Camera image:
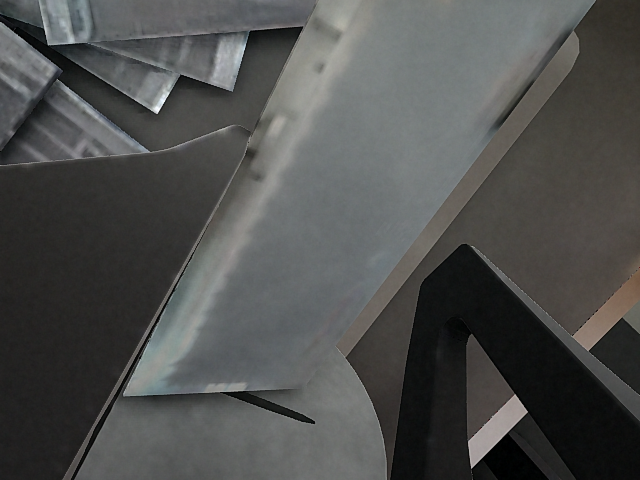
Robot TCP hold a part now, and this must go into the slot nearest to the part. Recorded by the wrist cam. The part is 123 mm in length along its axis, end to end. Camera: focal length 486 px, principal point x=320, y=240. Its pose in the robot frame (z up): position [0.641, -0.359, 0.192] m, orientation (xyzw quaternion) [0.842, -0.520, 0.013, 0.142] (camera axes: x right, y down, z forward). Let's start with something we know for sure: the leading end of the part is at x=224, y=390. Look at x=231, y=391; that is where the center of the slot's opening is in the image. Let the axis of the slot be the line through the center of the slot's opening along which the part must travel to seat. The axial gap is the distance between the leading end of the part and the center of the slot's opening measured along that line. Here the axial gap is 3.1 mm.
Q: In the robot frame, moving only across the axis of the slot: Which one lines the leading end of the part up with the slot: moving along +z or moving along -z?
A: -z
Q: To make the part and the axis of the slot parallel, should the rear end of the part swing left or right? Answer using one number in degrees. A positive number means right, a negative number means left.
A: 0
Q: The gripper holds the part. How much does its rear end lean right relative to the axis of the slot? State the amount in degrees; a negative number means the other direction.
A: 0
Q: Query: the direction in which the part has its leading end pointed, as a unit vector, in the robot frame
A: [-0.94, -0.01, -0.34]
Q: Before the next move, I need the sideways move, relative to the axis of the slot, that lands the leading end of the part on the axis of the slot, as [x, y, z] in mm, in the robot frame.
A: [1.2, -2.9, -3.3]
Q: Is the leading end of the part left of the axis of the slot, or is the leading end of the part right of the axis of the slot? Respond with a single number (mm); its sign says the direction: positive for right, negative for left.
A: -1.7
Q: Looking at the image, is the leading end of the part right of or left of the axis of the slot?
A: left
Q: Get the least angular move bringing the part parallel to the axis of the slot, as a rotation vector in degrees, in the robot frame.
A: [0, 0, 0]
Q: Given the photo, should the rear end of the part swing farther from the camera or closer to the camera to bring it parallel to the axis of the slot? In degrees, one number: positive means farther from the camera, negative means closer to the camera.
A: 0
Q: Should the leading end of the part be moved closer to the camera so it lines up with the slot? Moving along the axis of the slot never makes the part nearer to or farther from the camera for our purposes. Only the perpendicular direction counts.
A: no
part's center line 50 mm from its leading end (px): x=322, y=236
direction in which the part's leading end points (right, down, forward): [-0.48, 0.75, 0.45]
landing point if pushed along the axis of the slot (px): x=218, y=398
